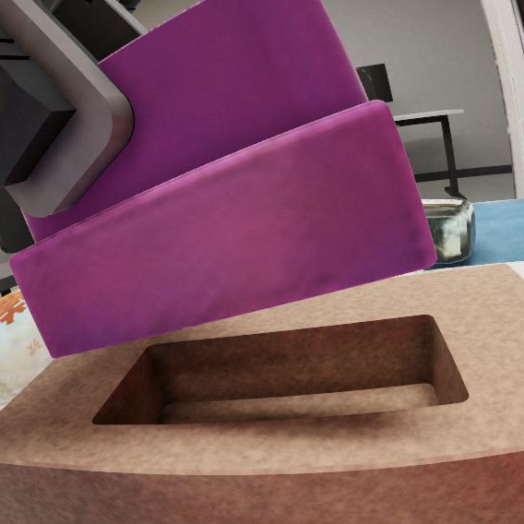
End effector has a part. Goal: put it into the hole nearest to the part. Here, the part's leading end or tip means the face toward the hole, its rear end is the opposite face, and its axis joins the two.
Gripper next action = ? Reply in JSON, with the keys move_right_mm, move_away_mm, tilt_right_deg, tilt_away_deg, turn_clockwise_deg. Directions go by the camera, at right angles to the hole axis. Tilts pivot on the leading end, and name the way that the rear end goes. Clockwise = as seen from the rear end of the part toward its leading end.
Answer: {"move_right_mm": 3.9, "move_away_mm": 2.6, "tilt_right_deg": 9, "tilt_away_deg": -6, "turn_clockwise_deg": -8}

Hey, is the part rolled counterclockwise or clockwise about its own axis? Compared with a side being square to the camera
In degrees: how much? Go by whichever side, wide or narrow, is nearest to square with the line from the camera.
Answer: Clockwise, 24°
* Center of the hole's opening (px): (277, 368)
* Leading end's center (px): (238, 287)
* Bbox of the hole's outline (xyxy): [88, 313, 471, 424]
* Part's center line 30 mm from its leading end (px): (168, 115)
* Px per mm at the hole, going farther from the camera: 2.6
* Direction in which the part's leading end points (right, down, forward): [0.38, 0.90, 0.19]
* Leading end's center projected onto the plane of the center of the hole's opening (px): (256, 379)
